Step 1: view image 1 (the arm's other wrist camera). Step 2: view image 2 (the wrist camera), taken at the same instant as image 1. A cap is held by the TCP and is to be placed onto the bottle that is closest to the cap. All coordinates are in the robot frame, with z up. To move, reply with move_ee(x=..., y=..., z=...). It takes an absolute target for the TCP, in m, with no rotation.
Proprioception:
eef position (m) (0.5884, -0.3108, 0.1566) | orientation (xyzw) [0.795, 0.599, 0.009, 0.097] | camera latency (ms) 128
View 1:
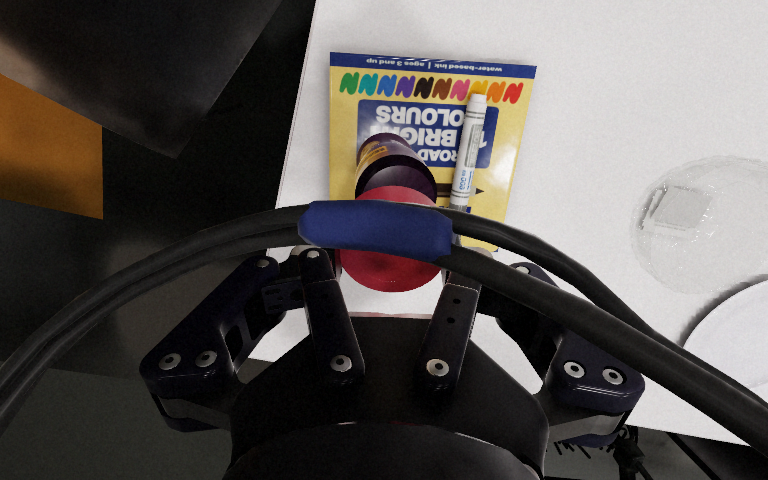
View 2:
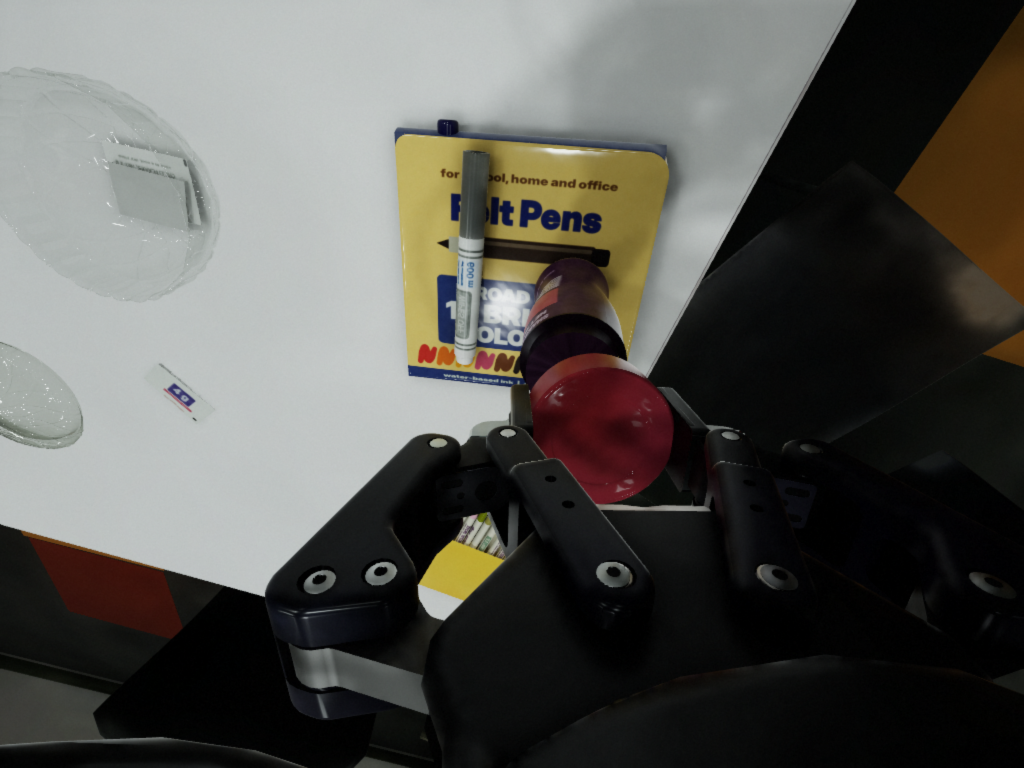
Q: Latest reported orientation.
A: [0.795, 0.599, 0.009, 0.097]

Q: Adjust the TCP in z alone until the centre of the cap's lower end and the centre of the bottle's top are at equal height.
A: move_ee(x=0.5884, y=-0.3108, z=0.1217)
